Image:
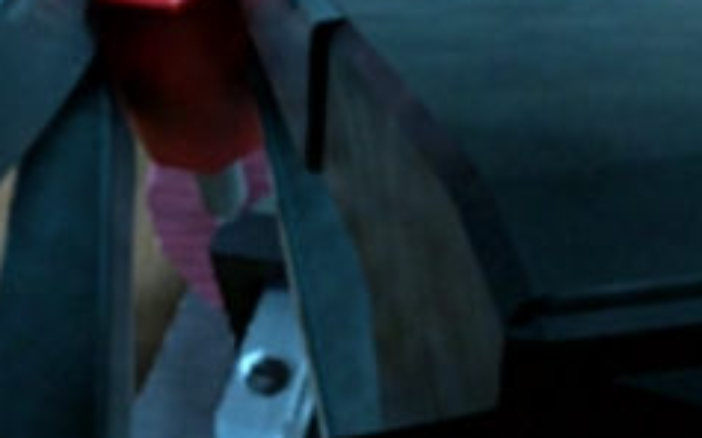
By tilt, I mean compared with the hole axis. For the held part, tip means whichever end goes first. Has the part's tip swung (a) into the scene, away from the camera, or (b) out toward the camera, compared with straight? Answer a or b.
a
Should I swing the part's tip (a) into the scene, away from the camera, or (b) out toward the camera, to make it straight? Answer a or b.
b
